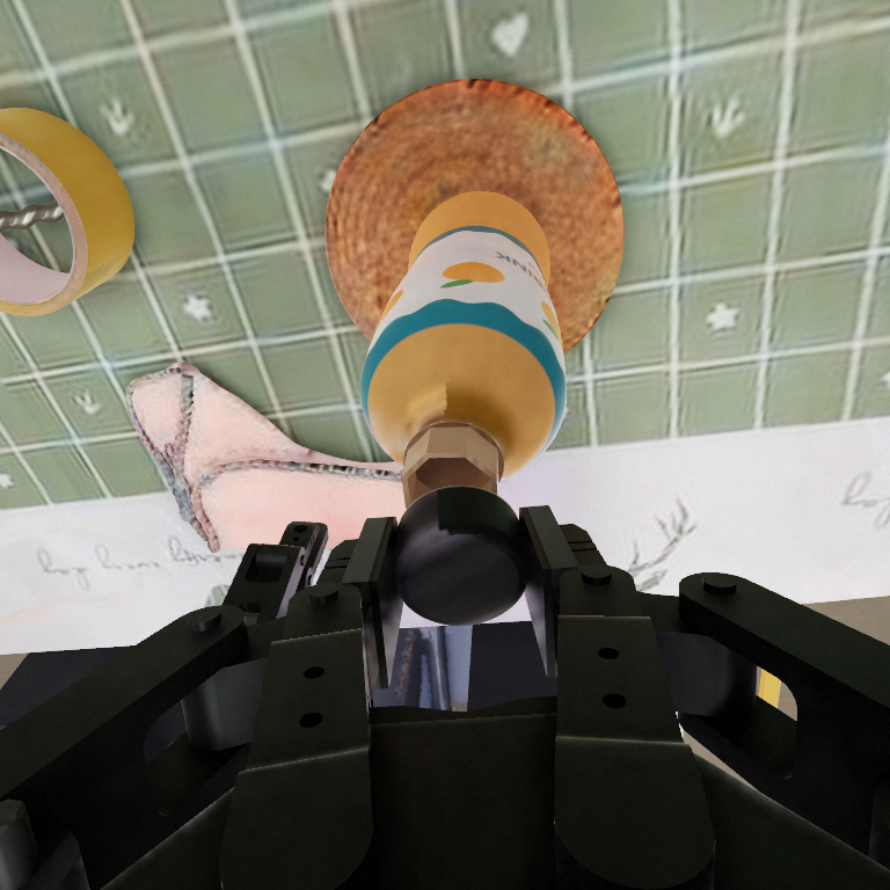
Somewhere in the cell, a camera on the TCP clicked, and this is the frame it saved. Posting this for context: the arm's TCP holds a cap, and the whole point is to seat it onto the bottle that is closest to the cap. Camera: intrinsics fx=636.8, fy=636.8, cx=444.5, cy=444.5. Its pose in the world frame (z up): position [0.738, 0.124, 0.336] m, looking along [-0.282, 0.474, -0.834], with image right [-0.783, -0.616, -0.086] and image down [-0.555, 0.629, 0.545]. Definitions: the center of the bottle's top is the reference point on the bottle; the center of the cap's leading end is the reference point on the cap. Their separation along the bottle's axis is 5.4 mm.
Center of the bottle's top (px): (449, 492)
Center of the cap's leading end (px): (458, 531)
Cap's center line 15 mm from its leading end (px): (461, 574)
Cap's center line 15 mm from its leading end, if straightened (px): (453, 575)
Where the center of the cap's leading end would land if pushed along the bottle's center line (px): (459, 517)
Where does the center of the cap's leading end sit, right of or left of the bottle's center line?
Right
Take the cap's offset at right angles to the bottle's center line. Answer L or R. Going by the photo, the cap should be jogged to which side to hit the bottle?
L
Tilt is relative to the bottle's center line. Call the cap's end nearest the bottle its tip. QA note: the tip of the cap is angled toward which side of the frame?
Left
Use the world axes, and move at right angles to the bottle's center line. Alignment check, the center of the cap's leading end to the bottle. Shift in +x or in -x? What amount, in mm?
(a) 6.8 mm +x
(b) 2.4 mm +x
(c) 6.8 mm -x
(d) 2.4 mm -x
a
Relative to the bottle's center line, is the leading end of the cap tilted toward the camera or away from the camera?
Away
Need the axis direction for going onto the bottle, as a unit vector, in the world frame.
[0.00, 0.00, -1.00]
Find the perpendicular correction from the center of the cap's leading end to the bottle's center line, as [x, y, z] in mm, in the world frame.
[6.8, -4.3, 0.0]
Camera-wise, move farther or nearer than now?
Nearer
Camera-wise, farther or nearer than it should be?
Farther
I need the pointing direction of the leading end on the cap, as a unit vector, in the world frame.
[0.07, 0.09, -0.99]
